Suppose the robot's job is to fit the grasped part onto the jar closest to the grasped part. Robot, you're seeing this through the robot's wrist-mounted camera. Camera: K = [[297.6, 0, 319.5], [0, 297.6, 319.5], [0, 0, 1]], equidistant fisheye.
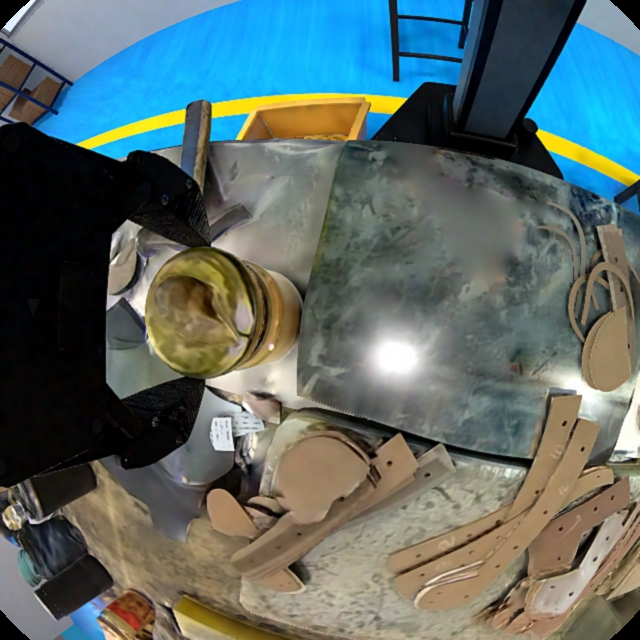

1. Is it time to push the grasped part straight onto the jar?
No. Swing the grasped part's rear end 7.1 degrees away from the viewer, pivoting on its leading end. Then push it straight on.
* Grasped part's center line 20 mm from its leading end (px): (187, 311)
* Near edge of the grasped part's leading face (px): (264, 316)
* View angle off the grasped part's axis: 27.8 degrees
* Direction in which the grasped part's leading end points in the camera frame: [0.09, 0.00, 1.00]
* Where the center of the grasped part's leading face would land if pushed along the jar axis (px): (219, 313)
